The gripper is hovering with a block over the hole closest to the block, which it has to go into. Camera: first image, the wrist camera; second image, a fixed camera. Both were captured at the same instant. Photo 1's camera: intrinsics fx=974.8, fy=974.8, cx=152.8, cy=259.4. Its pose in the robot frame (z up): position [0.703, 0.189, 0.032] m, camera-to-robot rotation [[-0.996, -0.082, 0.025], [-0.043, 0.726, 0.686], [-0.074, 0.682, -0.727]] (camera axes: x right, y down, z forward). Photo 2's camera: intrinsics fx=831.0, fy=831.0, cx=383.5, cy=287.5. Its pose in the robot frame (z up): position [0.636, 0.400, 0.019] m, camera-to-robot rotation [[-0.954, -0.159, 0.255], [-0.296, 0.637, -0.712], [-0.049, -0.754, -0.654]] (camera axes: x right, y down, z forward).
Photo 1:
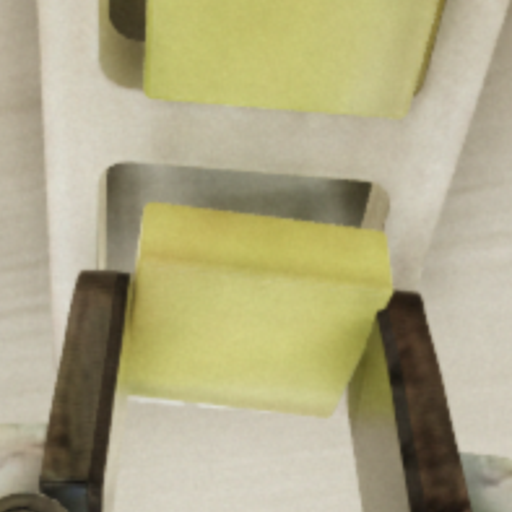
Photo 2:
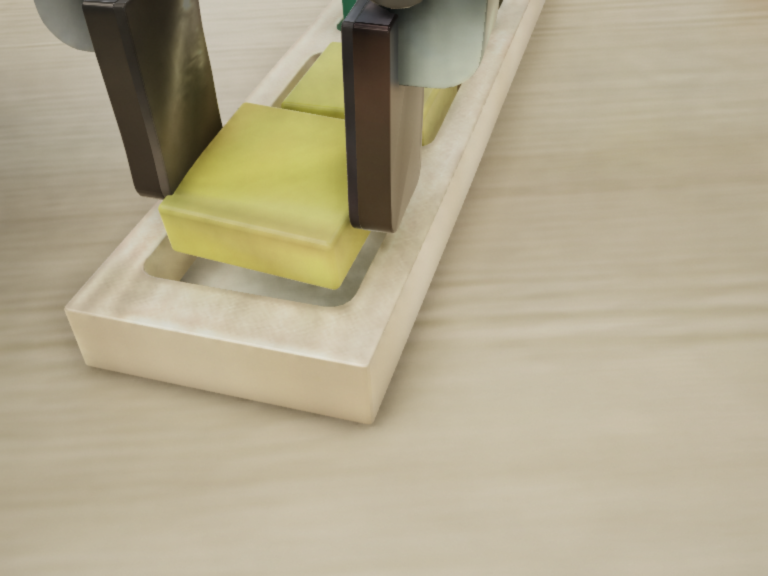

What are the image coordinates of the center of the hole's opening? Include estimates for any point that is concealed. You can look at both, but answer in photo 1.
(231, 277)
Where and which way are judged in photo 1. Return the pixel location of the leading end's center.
(245, 287)
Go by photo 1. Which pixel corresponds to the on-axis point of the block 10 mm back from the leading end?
(244, 343)
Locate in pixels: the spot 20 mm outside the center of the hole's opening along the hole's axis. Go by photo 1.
(228, 383)
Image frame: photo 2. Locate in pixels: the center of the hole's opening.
(282, 223)
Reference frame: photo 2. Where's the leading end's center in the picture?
(291, 212)
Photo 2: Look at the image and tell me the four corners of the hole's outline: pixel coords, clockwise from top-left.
(230, 155), (413, 179), (348, 310), (134, 272)
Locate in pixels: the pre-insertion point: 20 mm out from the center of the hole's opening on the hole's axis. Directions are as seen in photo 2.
(267, 128)
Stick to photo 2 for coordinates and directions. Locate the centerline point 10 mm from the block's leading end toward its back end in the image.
(283, 169)
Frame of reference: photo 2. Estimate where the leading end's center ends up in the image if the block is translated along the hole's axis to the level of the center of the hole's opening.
(293, 222)
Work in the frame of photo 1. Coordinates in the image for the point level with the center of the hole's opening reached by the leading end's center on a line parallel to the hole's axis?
(245, 275)
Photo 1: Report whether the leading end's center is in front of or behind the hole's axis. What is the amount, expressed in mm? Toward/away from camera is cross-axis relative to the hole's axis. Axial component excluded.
0.5 mm in front
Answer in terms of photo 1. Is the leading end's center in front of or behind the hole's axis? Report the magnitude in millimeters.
0.5 mm in front
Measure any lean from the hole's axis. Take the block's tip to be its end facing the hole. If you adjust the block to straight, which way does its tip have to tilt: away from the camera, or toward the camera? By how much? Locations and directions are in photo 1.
Away from the camera, 6.7 degrees
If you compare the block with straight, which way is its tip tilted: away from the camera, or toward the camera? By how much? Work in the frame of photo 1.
Toward the camera, 6.7 degrees
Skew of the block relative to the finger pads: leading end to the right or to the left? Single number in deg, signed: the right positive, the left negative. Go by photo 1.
0.4
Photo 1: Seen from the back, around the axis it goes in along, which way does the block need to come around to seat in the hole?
Counterclockwise
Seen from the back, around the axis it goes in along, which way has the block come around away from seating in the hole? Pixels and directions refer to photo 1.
Clockwise
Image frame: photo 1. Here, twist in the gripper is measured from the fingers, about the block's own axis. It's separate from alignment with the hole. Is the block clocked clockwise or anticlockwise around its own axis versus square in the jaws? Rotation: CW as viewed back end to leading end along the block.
Clockwise
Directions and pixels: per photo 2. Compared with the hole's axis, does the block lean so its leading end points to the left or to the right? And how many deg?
2.5° right
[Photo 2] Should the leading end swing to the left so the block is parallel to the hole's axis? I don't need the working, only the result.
Yes
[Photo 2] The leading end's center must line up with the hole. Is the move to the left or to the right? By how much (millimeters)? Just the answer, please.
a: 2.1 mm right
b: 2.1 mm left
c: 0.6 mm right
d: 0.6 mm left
b
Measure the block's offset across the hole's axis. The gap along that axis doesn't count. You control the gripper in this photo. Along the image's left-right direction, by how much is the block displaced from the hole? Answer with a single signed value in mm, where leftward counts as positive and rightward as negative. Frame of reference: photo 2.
-2.1 mm
